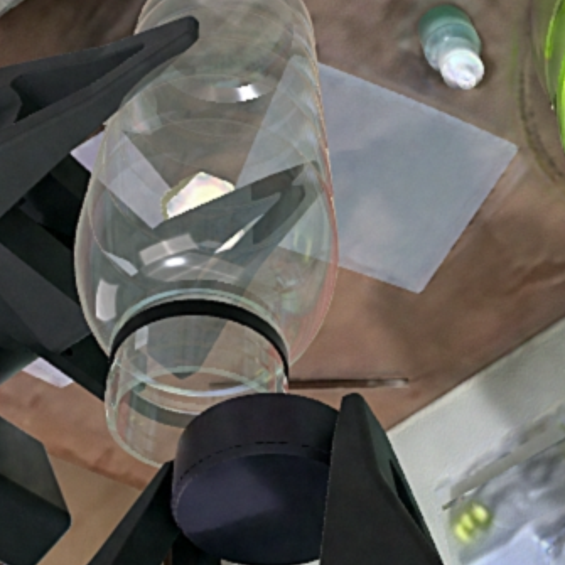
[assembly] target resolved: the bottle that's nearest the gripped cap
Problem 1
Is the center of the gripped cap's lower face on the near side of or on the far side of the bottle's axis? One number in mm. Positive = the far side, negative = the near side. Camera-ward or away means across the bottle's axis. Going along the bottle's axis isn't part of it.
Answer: 3.0
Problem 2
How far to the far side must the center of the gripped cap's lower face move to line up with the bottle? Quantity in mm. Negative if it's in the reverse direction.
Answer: -3.0
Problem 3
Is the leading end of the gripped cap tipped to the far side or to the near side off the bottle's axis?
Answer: far side
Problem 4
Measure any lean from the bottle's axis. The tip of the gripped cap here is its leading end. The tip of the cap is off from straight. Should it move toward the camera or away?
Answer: toward
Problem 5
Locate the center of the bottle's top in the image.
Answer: (195, 425)
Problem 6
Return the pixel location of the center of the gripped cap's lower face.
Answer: (270, 461)
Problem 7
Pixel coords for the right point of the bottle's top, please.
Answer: (285, 427)
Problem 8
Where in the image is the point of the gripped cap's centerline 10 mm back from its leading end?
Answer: (271, 499)
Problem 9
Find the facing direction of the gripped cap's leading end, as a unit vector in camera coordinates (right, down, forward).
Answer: [-0.02, -0.73, 0.68]
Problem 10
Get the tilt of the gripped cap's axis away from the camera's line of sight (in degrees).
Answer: 49
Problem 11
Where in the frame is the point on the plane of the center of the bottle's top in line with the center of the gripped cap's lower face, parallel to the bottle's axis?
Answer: (270, 436)
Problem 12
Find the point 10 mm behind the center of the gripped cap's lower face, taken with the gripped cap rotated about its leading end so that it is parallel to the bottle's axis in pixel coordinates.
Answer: (271, 503)
